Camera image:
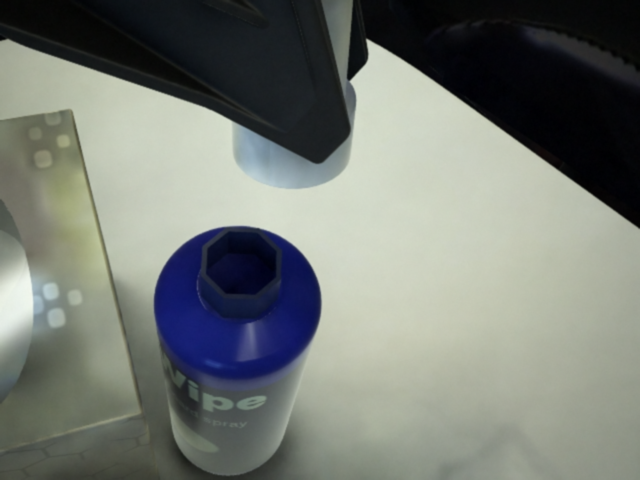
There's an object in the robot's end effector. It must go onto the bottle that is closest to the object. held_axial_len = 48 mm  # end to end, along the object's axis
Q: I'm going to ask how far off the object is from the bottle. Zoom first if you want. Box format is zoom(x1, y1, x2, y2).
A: zoom(90, 10, 410, 330)
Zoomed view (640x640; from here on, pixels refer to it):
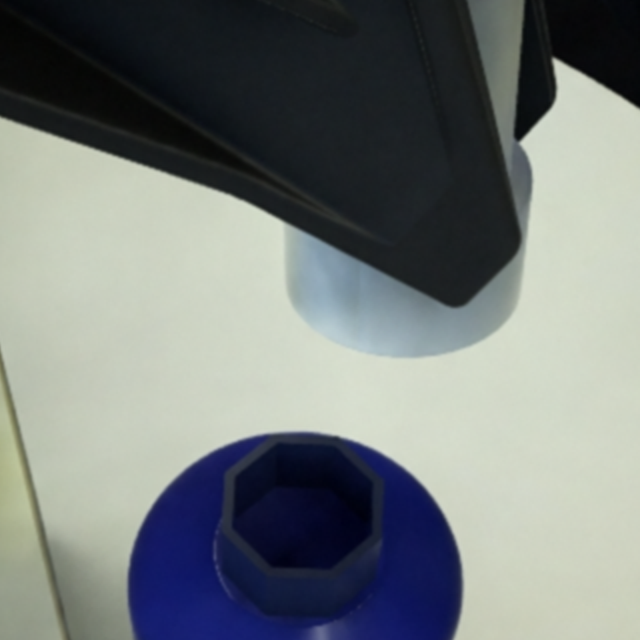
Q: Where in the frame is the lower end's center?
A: [403, 281]
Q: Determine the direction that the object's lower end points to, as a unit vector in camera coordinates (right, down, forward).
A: [-0.06, 0.70, 0.71]
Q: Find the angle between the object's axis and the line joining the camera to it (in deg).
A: 51
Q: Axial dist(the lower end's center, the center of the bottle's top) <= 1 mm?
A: No
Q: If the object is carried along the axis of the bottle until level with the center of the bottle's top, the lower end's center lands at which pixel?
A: [380, 429]
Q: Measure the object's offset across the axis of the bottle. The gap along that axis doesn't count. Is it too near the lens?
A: No
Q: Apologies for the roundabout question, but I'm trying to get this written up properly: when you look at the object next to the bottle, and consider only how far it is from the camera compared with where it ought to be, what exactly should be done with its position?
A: Move it closer to the camera
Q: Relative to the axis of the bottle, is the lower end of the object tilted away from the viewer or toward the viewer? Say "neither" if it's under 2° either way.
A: Toward
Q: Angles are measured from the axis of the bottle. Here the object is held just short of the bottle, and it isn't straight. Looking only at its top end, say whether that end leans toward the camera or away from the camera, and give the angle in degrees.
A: Away from the camera, 16°
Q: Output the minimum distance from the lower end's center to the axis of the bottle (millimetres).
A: 16.5
